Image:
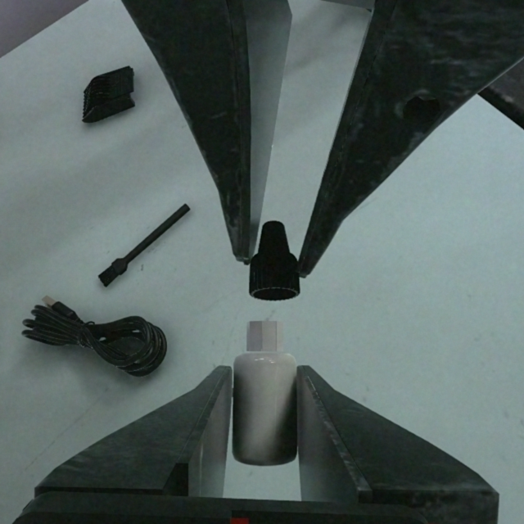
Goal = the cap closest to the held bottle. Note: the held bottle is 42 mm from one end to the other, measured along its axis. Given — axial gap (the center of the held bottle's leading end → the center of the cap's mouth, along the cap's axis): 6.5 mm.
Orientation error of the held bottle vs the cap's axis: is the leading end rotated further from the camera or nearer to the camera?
Nearer
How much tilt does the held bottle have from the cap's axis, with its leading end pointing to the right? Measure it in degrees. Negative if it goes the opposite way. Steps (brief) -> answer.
Leading end at (265, 322)
30 mm back along its center line: (264, 419)
If it were straight, that would be at (265, 420)
The difference has a component of 1.3 px to the left
At about 3.27 px/mm, that's 1.3 / 3.27 = 0.4 mm
Its back end leans asin(0.4 / 30) = 1° that way, so its leading end points to the right
Answer: 1
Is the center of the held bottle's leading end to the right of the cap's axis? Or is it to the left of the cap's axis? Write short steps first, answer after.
Leading end at (265, 322), cap at (274, 294)
Gap along the axis ≈ 6.5 mm
Pushed straight in, it lands at (264, 302)
Its miss has a component of 9.8 px to the left
Scale that way ≈ 3.13 px/mm
Offset = 9.8 / 3.13 = 3.1 mm
Answer: Left
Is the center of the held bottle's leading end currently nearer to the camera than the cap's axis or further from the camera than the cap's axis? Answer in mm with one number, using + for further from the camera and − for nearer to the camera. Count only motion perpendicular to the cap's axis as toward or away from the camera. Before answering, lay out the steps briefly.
Leading end at (265, 322), cap at (274, 294)
Gap along the axis ≈ 6.5 mm
Pushed straight in, it lands at (264, 302)
Its miss has a component of 8.0 px further from the camera
Scale that way ≈ 0.85 px/mm
Offset = 8.0 / 0.85 = 9.4 mm
Answer: 9.4
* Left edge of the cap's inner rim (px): (252, 294)
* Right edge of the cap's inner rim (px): (296, 294)
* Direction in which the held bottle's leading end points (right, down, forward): [0.00, -0.98, 0.21]
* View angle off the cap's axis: 74°
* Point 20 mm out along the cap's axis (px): (275, 360)
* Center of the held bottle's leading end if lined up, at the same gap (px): (274, 315)
